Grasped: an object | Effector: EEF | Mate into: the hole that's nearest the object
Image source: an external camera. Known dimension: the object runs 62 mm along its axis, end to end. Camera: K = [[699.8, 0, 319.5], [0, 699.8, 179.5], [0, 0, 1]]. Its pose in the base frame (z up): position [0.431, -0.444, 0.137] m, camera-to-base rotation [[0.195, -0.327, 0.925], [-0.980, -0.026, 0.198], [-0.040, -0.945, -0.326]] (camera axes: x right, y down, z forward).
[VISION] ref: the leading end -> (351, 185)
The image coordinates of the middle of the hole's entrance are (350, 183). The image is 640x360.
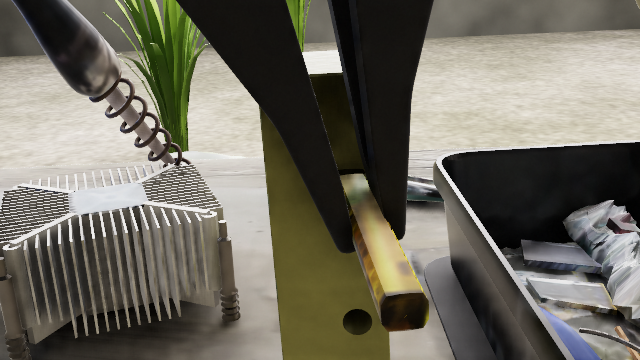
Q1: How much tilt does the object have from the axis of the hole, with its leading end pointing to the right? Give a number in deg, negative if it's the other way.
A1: -7.6
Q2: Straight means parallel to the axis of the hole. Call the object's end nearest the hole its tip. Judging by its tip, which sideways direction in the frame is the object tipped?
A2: Left
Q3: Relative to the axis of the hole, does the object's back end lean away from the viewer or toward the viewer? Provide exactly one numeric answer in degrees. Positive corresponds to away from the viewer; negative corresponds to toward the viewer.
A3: -1.0
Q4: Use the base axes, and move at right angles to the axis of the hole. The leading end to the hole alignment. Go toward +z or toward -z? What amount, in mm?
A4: -z, 0.2 mm
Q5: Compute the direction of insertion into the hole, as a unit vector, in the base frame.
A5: [0.99, 0.16, 0.00]
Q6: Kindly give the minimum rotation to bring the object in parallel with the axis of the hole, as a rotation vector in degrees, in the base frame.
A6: [0, -1, -8]
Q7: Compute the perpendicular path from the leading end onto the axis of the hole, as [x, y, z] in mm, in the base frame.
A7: [0.0, 0.2, -0.2]
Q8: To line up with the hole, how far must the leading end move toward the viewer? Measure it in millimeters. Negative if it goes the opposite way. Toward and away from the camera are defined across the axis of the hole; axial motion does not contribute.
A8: -0.2
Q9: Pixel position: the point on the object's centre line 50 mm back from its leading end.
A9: (391, 280)
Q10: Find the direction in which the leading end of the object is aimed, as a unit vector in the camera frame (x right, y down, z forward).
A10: [-0.09, -0.31, 0.95]
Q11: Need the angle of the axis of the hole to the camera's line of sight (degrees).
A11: 19.4°
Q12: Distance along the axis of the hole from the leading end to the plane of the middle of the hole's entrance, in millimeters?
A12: 1.9 mm
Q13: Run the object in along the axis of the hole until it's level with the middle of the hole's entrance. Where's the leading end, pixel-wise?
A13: (351, 183)
